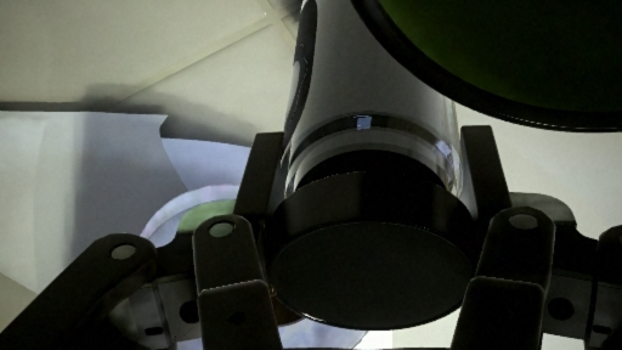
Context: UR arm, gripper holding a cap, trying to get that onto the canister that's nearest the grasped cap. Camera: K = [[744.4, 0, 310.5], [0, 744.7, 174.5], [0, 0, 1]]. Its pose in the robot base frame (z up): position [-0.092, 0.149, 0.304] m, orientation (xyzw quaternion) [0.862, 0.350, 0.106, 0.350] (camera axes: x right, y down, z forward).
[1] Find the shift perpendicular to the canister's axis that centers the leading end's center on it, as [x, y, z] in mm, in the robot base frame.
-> [-0.5, 0.2, 0.0]

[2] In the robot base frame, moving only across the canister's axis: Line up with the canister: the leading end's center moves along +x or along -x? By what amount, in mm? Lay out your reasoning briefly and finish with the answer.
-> Move right ≈ -0.2 mm, along [0.70, 0.72, 0.00]
Move to the far side ≈ -0.5 mm, along [0.72, -0.70, 0.00]
x: -0.2 × 0.7 + -0.5 × 0.72 = -0.5 mm
So: -x, 0.5 mm

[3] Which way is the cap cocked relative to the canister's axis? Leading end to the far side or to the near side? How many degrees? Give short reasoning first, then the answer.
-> If it were straight, the cap would be seen about 47° from end-on
It's seen about 55° from end-on
Its rear end leans 55 - 47 = 8° to the far side, so its leading end points to the near side
So: Near side, 8°

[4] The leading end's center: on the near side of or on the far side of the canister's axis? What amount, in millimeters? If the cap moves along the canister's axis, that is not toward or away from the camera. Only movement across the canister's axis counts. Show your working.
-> Leading end at (371, 235), canister at (370, 192)
Gap along the axis ≈ 13.1 mm
Pushed straight on, it lands at (371, 193)
Its miss has a component of 1.5 px to the far side
Scale that way ≈ 3.09 px/mm
Offset = 1.5 / 3.09 = 0.5 mm
So: Far side, 0.5 mm

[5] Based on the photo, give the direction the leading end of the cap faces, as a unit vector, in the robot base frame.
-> [-0.10, 0.09, -0.99]

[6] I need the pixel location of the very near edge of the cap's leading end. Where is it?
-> (371, 170)

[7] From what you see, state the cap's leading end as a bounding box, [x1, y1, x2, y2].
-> [269, 170, 474, 288]

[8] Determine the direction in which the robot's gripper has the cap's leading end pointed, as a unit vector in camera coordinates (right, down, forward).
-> [0.05, -0.77, 0.63]

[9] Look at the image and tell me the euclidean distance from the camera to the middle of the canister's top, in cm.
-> 17.3 cm

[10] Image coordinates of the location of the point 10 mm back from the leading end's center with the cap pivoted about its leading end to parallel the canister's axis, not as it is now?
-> (371, 270)
